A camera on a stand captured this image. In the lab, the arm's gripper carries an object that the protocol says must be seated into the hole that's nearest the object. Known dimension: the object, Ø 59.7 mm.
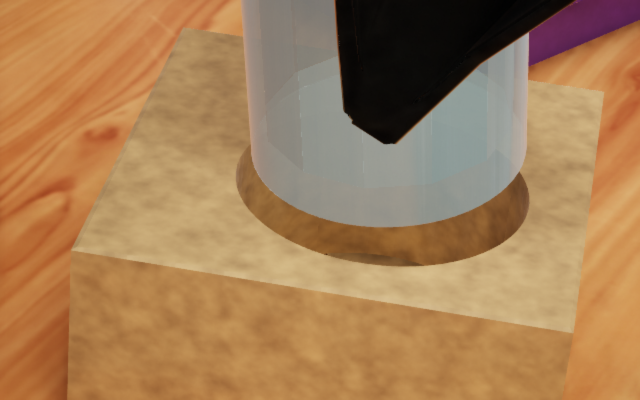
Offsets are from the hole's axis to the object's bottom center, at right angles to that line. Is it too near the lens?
No
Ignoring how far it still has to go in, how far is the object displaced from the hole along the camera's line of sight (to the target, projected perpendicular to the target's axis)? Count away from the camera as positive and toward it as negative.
+8.5 mm
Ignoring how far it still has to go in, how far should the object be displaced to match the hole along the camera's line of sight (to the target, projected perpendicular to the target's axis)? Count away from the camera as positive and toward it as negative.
-8.5 mm
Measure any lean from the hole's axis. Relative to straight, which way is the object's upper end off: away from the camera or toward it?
Its upper end is off toward the camera.
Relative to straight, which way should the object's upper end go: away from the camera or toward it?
Its upper end should go away from the camera.
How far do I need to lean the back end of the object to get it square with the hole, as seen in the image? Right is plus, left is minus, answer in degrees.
6.4°
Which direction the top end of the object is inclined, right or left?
It is inclined to the left.
